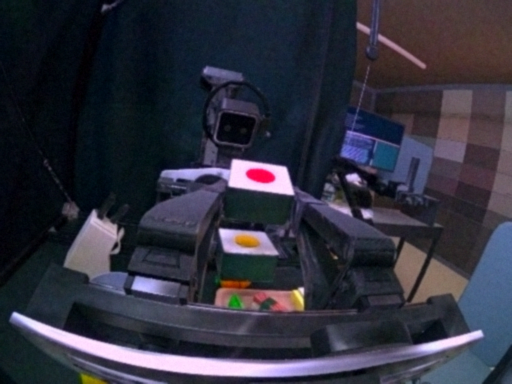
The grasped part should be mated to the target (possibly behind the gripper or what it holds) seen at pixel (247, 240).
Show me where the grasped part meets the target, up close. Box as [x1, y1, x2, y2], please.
[170, 130, 320, 280]
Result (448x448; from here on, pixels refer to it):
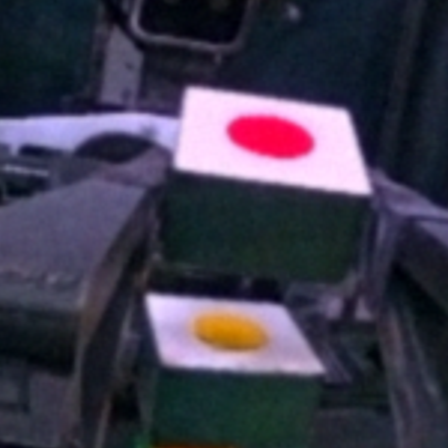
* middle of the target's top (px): x=230, y=330
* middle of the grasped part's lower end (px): x=253, y=224
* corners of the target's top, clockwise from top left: x=141, y=290, x=284, y=303, x=332, y=374, x=159, y=364
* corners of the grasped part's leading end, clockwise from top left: x=174, y=169, x=328, y=189, x=347, y=288, x=159, y=266
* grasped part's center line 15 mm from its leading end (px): x=265, y=164
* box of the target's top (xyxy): [141, 290, 332, 374]
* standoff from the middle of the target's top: 27 mm
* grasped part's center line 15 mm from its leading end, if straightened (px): x=266, y=157
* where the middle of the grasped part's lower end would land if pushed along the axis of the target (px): x=230, y=336
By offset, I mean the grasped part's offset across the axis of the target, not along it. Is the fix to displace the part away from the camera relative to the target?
Yes
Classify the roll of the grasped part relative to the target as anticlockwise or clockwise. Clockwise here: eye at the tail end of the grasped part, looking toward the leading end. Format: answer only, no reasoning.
clockwise
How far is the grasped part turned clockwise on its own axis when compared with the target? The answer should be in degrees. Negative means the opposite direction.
10
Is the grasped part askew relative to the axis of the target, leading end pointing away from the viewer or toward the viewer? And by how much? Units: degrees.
18° away
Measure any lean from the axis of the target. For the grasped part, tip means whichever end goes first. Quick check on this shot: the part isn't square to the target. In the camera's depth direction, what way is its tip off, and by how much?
Away from the camera, 18°
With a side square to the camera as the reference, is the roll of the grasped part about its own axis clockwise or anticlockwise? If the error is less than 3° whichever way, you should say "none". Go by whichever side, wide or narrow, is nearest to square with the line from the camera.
anticlockwise
